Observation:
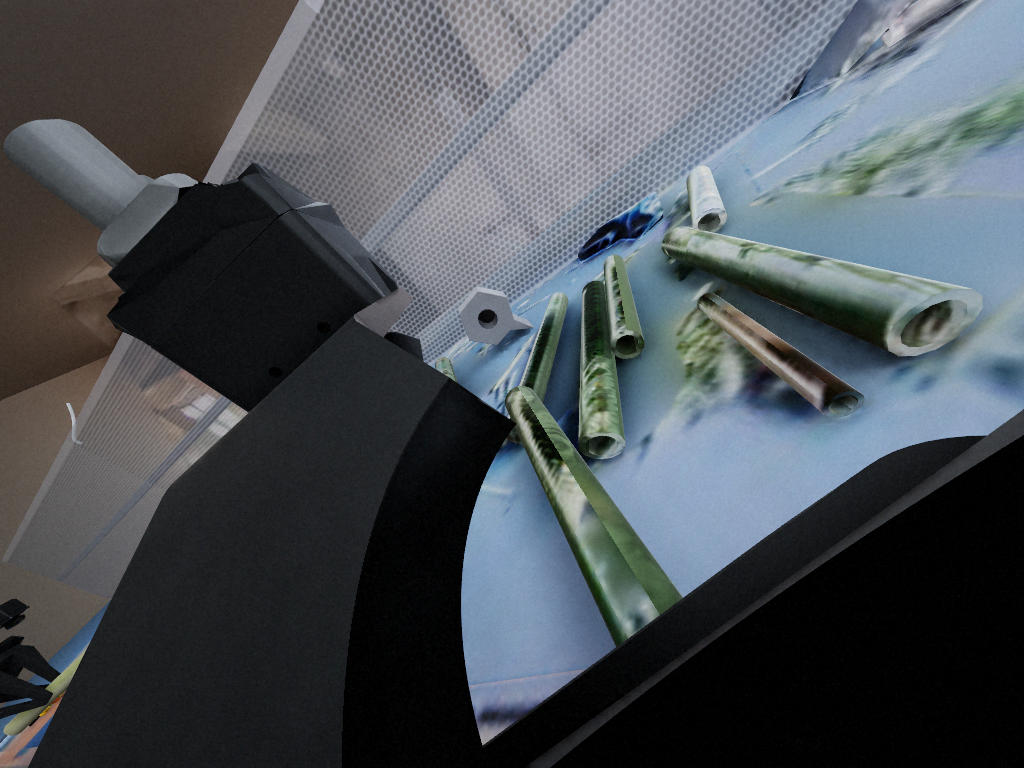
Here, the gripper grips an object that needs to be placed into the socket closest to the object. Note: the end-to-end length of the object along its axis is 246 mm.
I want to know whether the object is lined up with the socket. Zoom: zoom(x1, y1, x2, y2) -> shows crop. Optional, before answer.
zoom(430, 240, 700, 510)
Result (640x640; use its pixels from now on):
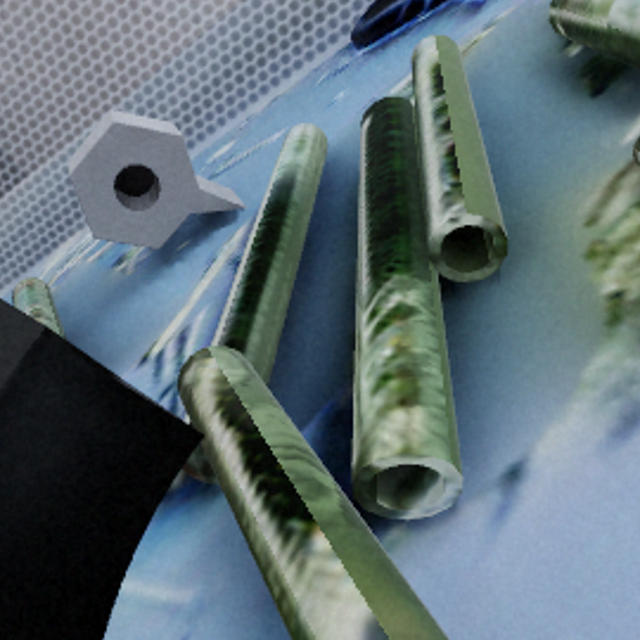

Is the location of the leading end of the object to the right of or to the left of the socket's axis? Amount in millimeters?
Right, 8.5 mm

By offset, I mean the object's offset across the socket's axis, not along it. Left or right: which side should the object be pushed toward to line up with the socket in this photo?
left

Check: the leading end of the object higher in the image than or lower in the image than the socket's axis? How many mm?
Lower, 11.6 mm

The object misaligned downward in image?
Yes

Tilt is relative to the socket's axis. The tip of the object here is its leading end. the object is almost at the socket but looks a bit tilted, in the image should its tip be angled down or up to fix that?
its tip should be angled up.

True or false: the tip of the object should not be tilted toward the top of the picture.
False

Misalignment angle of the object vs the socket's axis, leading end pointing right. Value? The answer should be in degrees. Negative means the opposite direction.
-5

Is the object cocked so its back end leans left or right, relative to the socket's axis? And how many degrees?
Right, 5°

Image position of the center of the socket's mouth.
(137, 187)

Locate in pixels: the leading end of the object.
(215, 382)

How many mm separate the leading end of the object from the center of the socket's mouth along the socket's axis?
Unclear from nearly end-on: roughly 203 to 248 mm. A side view would settle it.

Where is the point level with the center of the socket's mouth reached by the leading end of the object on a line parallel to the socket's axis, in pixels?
(152, 207)

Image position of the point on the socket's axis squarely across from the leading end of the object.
(188, 350)
